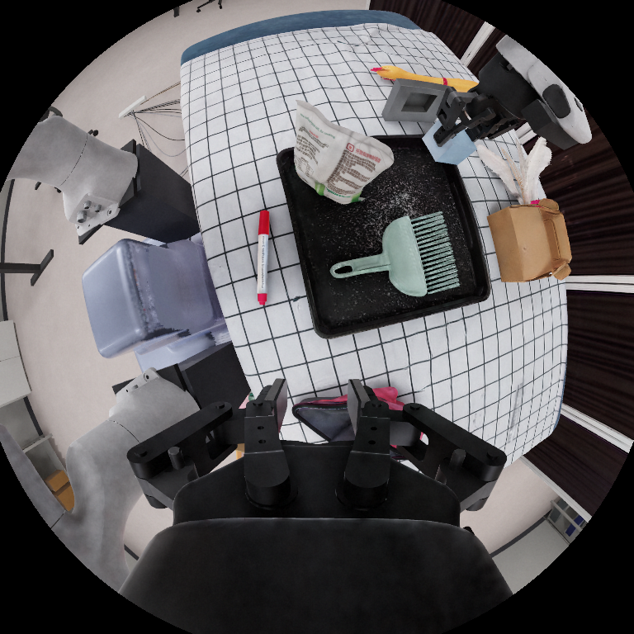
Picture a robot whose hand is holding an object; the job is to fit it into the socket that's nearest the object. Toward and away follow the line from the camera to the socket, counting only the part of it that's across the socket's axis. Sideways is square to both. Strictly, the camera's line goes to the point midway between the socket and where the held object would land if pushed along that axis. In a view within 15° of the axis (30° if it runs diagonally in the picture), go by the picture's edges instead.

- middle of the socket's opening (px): (418, 103)
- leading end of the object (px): (442, 131)
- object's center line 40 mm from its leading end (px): (453, 151)
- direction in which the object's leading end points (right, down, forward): [-0.25, -0.97, -0.03]
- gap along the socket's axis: 74.3 mm
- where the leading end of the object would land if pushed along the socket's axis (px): (423, 98)
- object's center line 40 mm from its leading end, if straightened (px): (452, 152)
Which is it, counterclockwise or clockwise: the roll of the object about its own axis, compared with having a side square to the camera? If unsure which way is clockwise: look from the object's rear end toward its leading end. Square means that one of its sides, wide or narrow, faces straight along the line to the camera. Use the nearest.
counterclockwise
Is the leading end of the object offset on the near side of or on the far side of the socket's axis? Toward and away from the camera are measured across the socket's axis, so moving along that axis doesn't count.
near side
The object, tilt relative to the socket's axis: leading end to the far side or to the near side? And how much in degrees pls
far side, 2°
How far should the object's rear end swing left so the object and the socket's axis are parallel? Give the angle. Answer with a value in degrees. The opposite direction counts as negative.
3
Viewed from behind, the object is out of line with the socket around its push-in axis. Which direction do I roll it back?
Counterclockwise
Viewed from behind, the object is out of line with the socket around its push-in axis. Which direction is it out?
Clockwise
